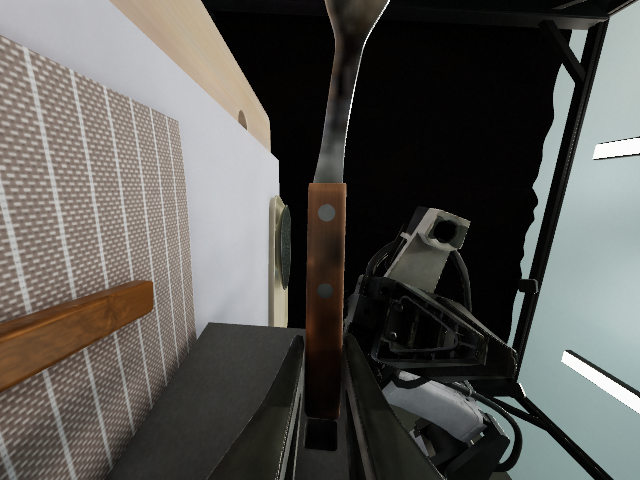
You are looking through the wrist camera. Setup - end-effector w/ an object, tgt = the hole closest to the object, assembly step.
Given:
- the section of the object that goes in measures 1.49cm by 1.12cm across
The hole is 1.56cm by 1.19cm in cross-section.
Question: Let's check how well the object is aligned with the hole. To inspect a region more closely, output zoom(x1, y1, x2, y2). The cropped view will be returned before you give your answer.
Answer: zoom(160, 270, 370, 480)
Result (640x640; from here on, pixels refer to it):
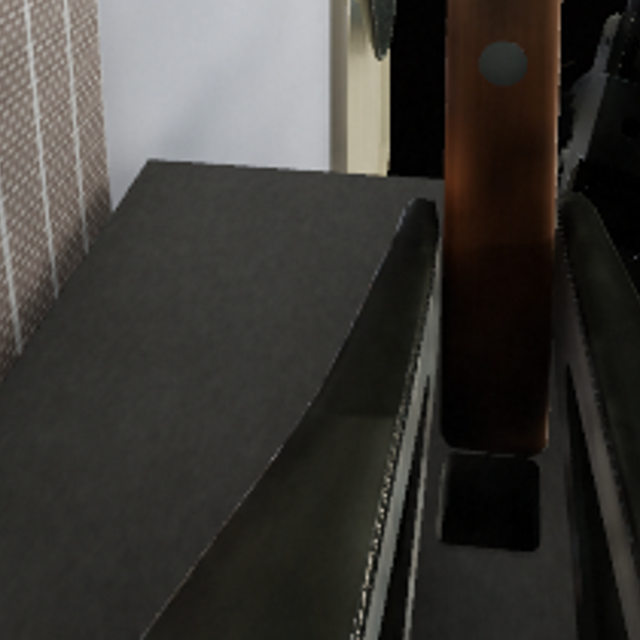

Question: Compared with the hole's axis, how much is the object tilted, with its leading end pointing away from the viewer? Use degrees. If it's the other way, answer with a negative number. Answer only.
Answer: -12

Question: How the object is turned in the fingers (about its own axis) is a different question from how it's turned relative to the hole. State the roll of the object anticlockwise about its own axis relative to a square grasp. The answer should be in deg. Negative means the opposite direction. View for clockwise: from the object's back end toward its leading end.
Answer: -5

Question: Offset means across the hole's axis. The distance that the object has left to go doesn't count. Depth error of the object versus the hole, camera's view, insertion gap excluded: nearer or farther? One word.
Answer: farther

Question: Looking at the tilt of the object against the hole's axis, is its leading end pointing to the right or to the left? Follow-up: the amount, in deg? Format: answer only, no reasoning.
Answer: right, 1°
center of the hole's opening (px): x=489, y=499
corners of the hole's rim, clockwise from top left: x=444, y=451, x=540, y=459, x=540, y=553, x=434, y=543
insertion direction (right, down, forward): [-0.03, 0.90, 0.44]
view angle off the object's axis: 39°
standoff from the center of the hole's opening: 18.9 mm
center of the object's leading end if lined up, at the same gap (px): x=494, y=429
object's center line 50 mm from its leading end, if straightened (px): x=510, y=167
